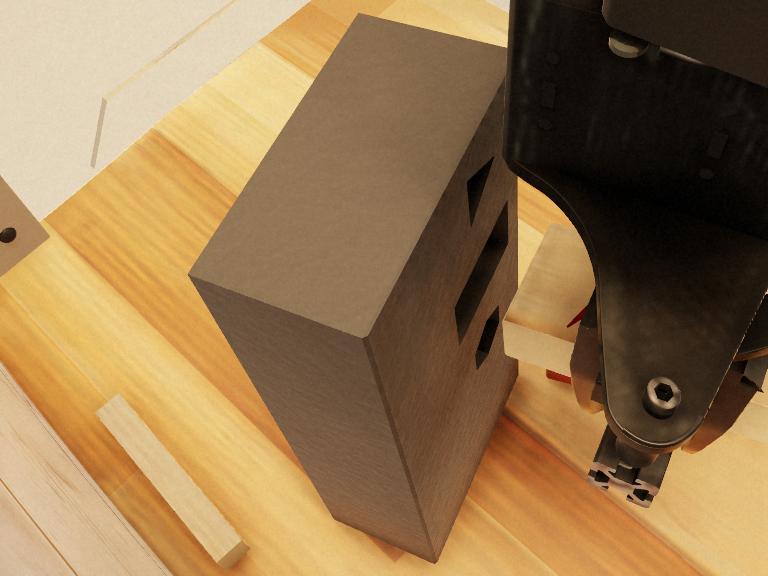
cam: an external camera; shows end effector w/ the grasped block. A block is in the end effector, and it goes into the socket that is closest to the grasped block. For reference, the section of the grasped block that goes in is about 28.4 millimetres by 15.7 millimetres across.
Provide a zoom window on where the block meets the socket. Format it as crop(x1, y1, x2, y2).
crop(360, 80, 660, 380)
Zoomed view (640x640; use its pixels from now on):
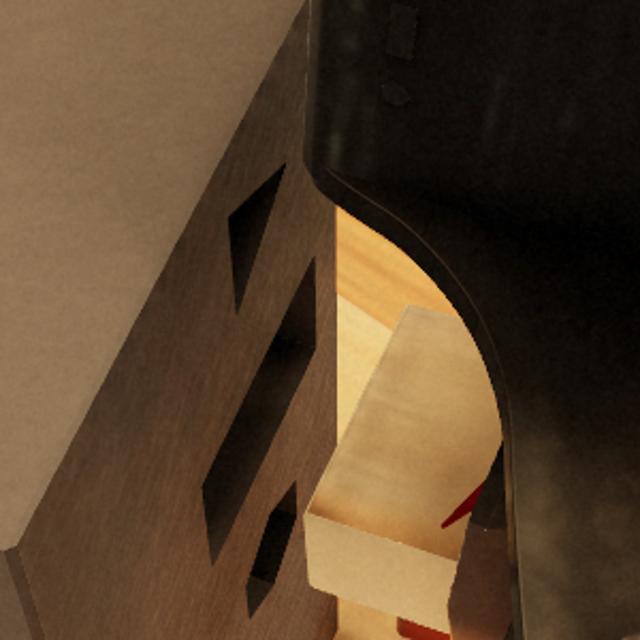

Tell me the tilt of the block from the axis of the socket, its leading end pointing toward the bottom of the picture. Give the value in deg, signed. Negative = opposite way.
1

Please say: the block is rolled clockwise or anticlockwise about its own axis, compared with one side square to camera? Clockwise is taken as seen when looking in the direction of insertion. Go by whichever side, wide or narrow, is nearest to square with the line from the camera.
Clockwise
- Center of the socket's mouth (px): [263, 412]

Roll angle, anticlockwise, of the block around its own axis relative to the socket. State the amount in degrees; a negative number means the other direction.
-2
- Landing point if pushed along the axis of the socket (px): [262, 413]

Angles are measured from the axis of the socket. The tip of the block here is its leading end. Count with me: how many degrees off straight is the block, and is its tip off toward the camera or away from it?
4 degrees, away from the camera.

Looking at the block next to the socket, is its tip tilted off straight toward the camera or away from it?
Its tip is tilted off away from the camera.

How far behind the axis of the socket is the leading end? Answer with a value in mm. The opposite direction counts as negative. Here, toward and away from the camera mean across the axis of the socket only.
0
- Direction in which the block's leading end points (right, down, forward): [-0.88, -0.29, 0.38]
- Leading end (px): [354, 443]
